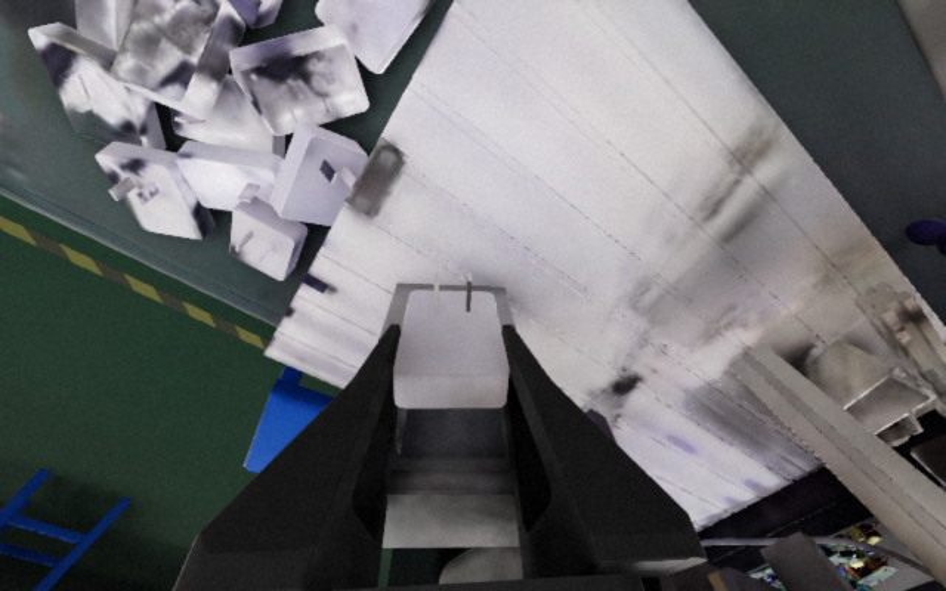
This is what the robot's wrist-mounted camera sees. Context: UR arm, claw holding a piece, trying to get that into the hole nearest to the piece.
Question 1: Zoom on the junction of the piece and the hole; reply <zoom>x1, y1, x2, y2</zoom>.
<zoom>260, 250, 580, 570</zoom>
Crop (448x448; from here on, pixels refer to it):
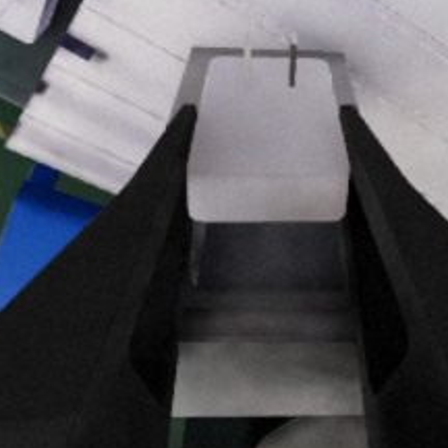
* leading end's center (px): (268, 147)
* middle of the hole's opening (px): (273, 203)
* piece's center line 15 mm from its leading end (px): (269, 104)
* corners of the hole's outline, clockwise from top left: (214, 139), (332, 142), (356, 291), (188, 290)
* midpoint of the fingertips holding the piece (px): (268, 118)
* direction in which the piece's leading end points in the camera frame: [-0.06, 0.86, 0.51]
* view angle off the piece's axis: 50°
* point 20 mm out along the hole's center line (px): (276, 151)
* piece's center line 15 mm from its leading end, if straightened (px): (270, 104)
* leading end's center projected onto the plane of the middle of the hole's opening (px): (265, 197)

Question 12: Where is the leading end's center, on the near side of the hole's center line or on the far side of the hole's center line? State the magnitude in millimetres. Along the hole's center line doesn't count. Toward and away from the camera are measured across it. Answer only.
2.2 mm to the far side

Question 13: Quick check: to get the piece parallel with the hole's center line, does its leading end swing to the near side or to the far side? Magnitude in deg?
0°
